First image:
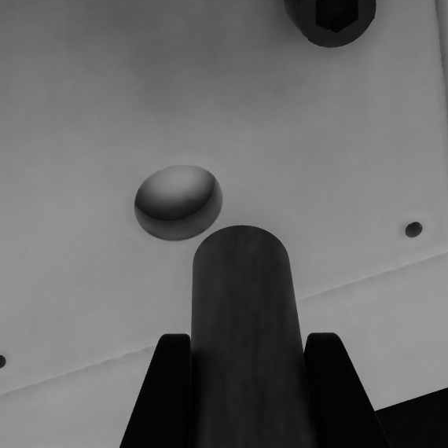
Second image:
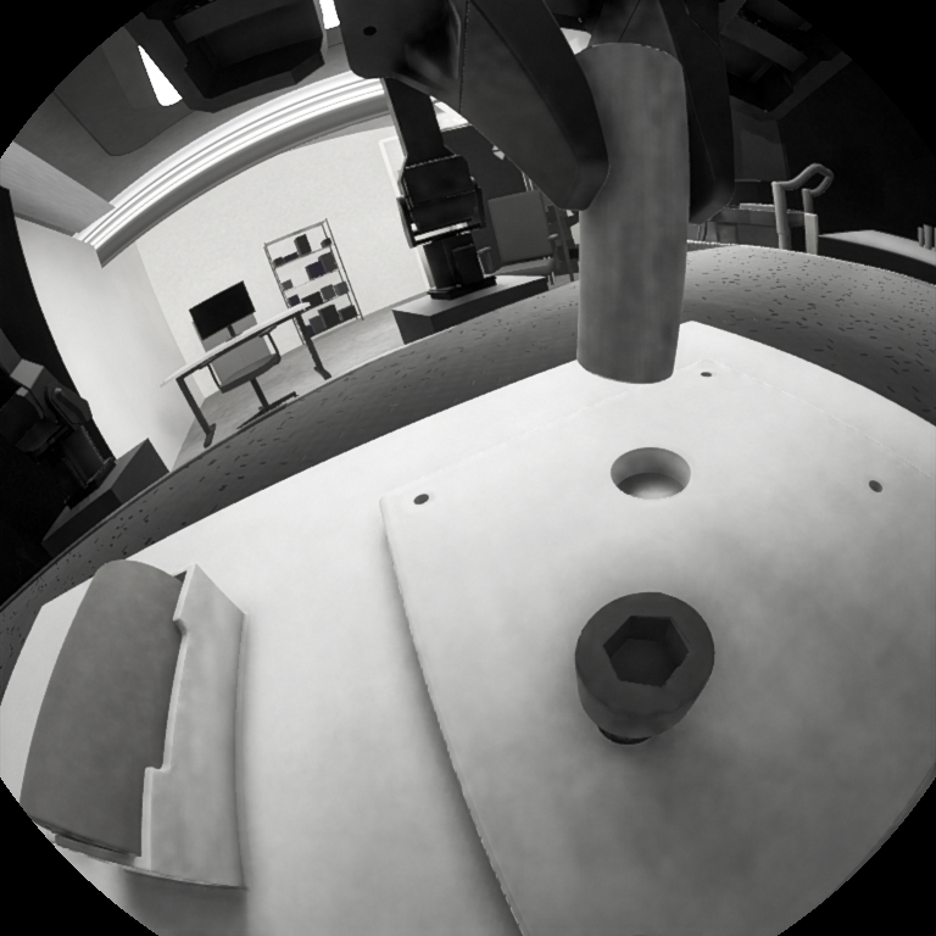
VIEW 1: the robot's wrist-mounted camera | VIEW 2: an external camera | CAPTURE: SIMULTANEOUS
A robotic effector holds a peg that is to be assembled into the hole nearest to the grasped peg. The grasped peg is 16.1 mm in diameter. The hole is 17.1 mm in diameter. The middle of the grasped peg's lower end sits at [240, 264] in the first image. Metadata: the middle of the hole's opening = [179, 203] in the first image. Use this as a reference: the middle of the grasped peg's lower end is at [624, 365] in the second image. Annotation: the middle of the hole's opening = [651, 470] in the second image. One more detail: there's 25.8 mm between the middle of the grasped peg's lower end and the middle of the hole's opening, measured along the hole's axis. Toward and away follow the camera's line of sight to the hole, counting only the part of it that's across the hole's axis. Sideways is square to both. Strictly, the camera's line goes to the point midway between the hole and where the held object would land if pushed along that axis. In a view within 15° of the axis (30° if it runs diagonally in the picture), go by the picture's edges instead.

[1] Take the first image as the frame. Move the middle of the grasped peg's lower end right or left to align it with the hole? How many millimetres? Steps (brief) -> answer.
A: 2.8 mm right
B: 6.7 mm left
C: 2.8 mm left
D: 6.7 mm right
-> Leading end at [240, 264], hole at [179, 203]
Gap along the axis ≈ 25.8 mm
Pushed straight in, it lands at [209, 187]
Its miss has a component of 34.6 px right
Scale that way ≈ 5.19 px/mm
Offset = 34.6 / 5.19 = 6.7 mm
Final answer: B
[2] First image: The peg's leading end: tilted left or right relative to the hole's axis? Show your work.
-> Leading end at [240, 264]
30 mm back along its center line: [249, 389]
If it were straight, that would be at [291, 391]
The difference has a component of 39.4 px left
At about 7.33 px/mm, that's 39.4 / 7.33 = 5.4 mm
Its tail end leans asin(5.4 / 30) = 10° that way, so its leading end points right
Final answer: Right
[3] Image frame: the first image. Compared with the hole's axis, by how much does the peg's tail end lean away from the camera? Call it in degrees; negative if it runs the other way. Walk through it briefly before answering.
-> Leading end at [240, 264]
30 mm back along its center line: [249, 389]
If it were straight, that would be at [291, 391]
The difference has a component of 13.3 px toward the camera
At about 5.31 px/mm, that's 13.3 / 5.31 = 2.5 mm
Its tail end leans asin(2.5 / 30) = 5° that way, so its leading end points away from the camera
Final answer: -5
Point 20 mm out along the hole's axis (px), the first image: [198, 263]
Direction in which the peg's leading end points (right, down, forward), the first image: [0.02, -0.44, 0.90]
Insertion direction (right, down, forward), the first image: [-0.17, -0.46, 0.87]
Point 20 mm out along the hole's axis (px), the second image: [649, 383]
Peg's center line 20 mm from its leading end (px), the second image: [633, 242]
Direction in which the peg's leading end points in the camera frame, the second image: [0.07, 0.81, 0.58]
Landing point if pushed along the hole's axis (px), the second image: [630, 487]
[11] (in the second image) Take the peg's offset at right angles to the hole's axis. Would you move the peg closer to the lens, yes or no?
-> No
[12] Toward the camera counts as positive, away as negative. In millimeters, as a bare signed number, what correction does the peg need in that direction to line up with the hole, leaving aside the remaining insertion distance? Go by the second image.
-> -5.3
